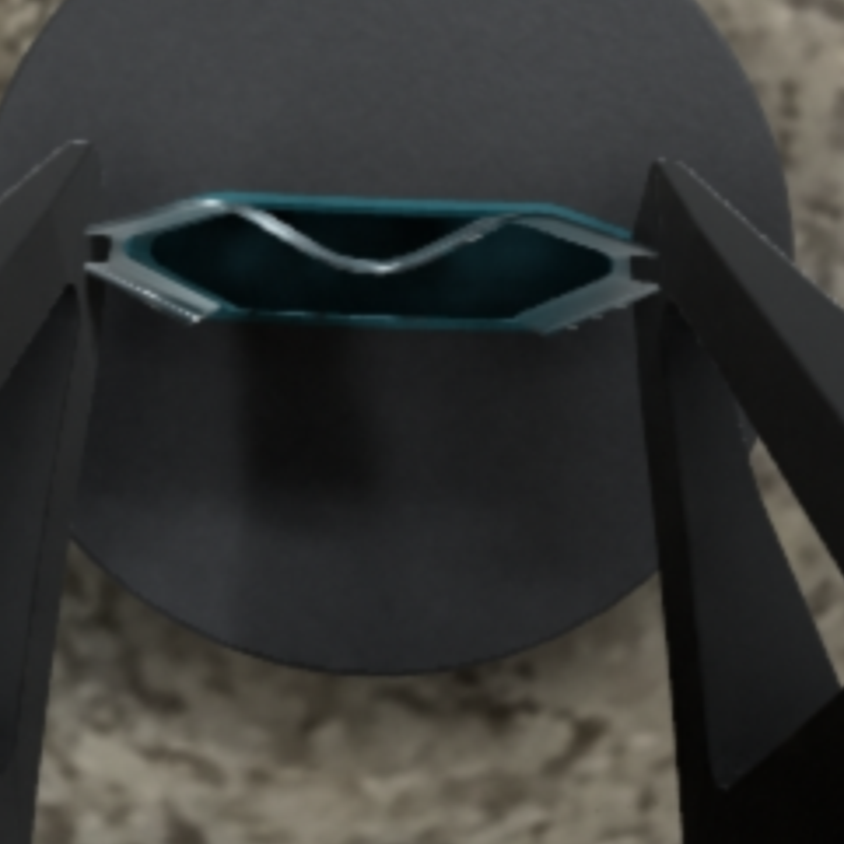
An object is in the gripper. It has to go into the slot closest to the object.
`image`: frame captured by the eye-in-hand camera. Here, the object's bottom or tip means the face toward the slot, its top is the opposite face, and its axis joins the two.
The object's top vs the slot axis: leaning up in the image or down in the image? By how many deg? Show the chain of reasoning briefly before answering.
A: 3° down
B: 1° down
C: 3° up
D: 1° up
Bottom at [369, 264]
20 mm back along its center line: [371, 270]
If it were straight, that would be at [369, 260]
The difference has a component of 9.6 px down in the image
At about 9.81 px/mm, that's 9.6 / 9.81 = 1.0 mm
Its top leans asin(1.0 / 20) = 3° that way, so its bottom points up in the image
Answer: A

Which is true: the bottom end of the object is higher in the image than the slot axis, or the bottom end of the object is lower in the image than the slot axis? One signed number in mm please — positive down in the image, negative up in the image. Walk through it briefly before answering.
Bottom at [369, 264], slot at [381, 263]
Gap along the axis ≈ 2.2 mm
Pushed straight in, it lands at [369, 265]
Its miss has a component of 2.2 px down in the image
Scale that way ≈ 8.17 px/mm
Offset = 2.2 / 8.17 = 0.3 mm
Answer: 0.3

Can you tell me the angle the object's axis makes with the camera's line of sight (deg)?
2°

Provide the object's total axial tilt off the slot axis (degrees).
3°
